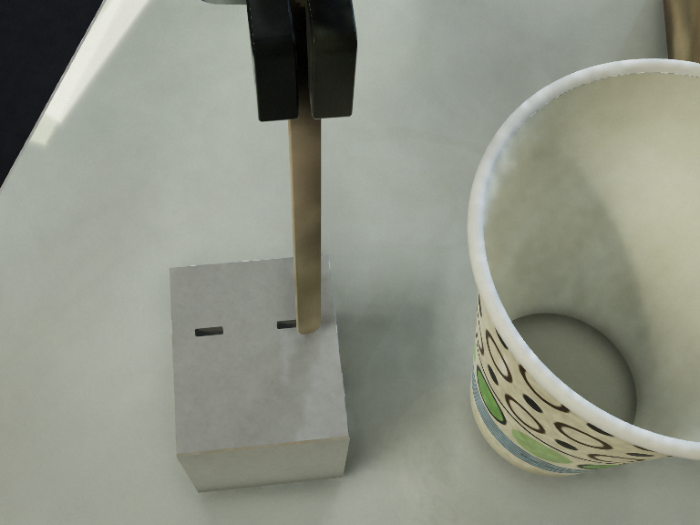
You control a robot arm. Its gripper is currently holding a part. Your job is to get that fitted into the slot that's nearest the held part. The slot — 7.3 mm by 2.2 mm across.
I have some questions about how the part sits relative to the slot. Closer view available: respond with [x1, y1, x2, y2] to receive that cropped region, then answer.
[270, 260, 370, 360]
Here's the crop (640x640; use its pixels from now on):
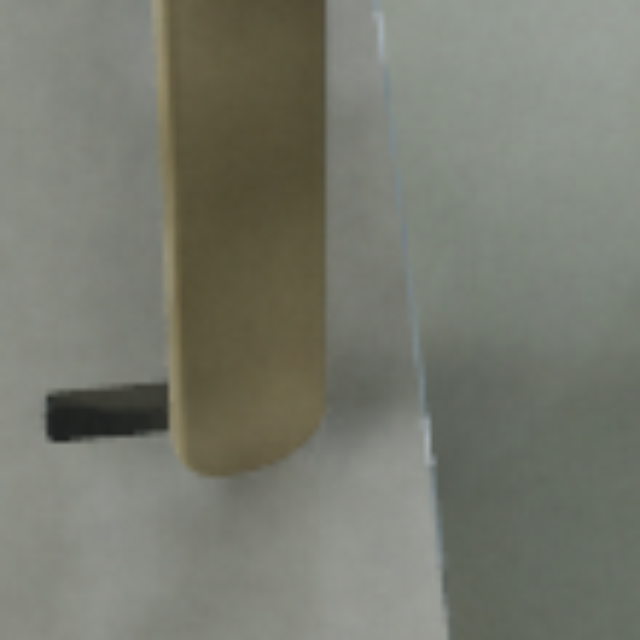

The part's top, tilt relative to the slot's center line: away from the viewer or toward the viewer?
away

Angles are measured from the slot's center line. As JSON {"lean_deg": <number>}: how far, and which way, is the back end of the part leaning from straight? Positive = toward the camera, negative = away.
{"lean_deg": -11}

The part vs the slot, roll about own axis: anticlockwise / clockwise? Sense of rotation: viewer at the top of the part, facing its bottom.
anticlockwise

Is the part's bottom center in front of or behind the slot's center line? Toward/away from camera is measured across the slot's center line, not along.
in front

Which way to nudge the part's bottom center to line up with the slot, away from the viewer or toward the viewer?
away

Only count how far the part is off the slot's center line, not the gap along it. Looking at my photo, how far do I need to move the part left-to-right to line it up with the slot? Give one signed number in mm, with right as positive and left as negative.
-5 mm

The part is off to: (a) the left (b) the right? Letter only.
b
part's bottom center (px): (250, 459)
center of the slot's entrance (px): (133, 410)
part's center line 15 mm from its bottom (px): (246, 260)
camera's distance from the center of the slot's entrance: 23.8 cm
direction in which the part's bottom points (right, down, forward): [-0.03, 0.57, 0.82]

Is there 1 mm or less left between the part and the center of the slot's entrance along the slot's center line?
yes
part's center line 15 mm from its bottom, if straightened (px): (250, 326)
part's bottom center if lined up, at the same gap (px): (133, 404)
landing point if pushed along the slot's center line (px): (250, 465)
